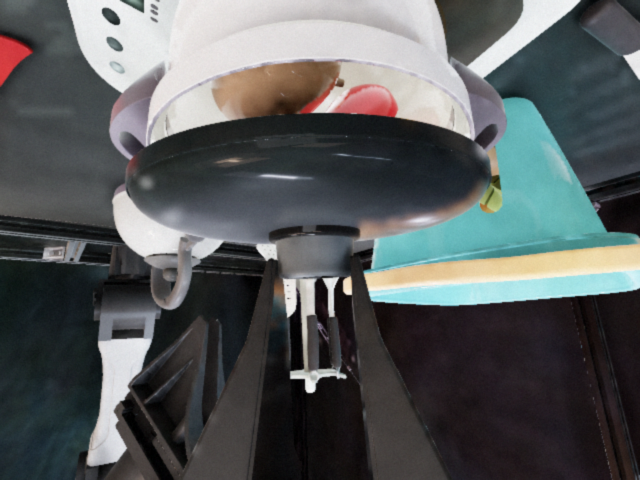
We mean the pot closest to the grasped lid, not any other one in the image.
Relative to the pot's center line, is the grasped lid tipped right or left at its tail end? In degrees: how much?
0°
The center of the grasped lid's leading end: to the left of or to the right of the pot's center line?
Left
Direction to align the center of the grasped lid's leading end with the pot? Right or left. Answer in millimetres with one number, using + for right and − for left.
1
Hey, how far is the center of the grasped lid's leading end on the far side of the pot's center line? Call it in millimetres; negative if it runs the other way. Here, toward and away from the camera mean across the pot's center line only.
-6
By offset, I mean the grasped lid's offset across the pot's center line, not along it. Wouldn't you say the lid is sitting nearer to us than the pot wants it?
Yes
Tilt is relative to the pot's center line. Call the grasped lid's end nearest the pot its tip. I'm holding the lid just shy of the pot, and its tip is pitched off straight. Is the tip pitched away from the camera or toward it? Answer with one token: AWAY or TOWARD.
TOWARD
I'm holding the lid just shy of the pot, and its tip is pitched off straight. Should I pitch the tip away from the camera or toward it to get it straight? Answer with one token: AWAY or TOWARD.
AWAY
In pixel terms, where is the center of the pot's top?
(313, 172)
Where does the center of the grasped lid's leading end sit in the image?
(311, 191)
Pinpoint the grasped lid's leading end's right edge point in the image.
(470, 185)
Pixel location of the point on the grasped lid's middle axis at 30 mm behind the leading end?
(313, 273)
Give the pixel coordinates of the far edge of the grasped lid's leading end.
(312, 222)
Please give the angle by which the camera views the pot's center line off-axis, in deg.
64°
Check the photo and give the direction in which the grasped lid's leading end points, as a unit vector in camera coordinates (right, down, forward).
[-0.04, -0.99, 0.14]
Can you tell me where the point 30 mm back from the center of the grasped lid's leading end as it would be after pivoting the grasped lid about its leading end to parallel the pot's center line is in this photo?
(314, 272)
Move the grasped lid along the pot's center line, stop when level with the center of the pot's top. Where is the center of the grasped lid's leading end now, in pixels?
(309, 165)
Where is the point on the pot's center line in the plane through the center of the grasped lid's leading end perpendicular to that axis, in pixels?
(314, 196)
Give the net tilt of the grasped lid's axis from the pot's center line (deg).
7°
